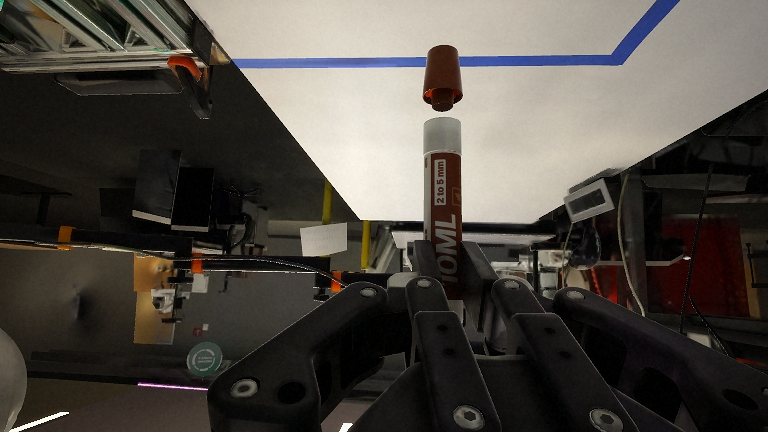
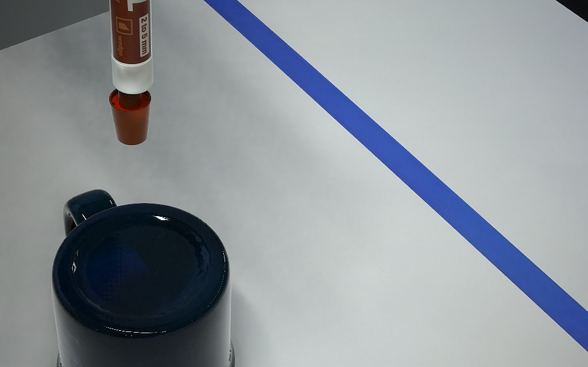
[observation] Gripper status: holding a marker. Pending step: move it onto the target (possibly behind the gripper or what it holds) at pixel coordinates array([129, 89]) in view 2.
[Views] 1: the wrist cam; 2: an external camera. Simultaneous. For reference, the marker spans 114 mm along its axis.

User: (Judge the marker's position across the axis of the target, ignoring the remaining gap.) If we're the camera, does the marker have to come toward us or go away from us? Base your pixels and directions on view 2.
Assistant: away from us
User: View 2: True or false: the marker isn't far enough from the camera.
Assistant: True
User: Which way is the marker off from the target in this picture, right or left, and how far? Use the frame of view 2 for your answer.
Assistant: Right, 1.7 mm
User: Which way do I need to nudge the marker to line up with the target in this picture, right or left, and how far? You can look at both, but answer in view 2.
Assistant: Left, 1.7 mm
